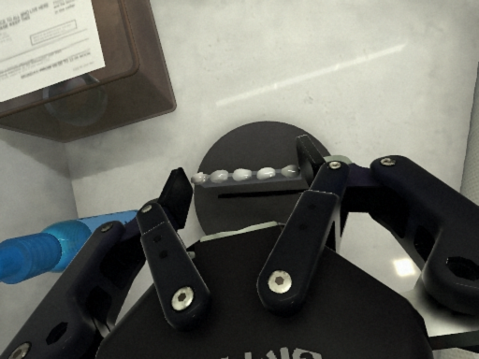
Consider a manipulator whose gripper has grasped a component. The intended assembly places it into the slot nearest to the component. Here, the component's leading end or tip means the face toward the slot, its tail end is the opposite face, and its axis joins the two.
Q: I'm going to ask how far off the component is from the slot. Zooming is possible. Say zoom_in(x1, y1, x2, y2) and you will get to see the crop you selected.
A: zoom_in(130, 80, 350, 300)
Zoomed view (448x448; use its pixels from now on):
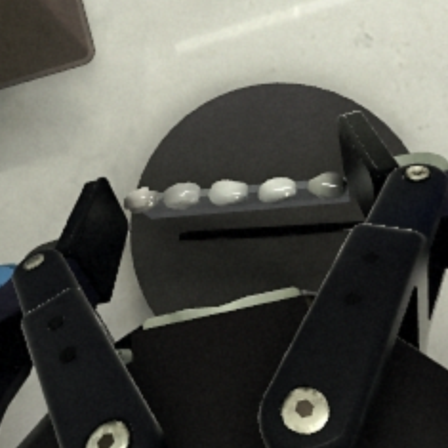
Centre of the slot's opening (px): (276, 231)
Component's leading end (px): (245, 208)
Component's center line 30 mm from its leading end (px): (226, 193)
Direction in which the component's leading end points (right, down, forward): [0.24, 0.17, 0.96]
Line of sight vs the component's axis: 14°

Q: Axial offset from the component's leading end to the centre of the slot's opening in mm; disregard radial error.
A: Can't tell exactly from nearly end-on: probably 0 to 16 mm. A side view would help.
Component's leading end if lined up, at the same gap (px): (276, 232)

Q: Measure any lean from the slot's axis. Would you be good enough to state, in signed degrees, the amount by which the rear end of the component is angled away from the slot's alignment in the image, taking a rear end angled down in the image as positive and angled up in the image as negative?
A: -7°

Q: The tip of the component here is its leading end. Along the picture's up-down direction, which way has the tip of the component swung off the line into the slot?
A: Downward

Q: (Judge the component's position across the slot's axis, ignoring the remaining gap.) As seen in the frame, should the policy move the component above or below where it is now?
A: Below

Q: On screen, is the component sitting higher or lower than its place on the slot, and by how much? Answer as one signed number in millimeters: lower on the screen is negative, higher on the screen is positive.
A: +9.0 mm

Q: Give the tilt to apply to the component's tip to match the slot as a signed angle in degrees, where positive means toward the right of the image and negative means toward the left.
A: -8°

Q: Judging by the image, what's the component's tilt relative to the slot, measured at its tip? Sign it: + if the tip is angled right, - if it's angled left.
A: 8°
